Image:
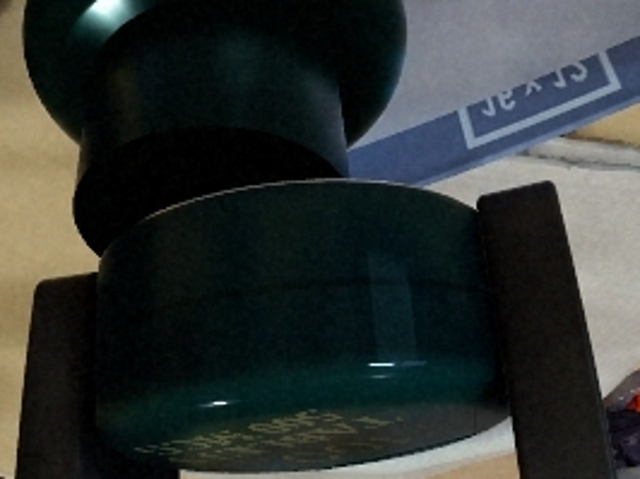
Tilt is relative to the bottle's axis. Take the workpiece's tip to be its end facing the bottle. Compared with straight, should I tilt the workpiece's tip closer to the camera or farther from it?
Farther from the camera.

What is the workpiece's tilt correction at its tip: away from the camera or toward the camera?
The tip needs 11.1° away from the camera.

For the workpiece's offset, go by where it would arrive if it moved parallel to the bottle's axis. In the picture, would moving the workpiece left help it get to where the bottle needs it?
Yes

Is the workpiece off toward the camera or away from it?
toward

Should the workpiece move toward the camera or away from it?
away

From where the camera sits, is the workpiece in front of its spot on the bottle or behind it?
in front

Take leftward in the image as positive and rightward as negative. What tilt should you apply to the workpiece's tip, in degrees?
-1.7°

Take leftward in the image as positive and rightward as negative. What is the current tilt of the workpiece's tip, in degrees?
1.7°

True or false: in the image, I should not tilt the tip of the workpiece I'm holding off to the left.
True
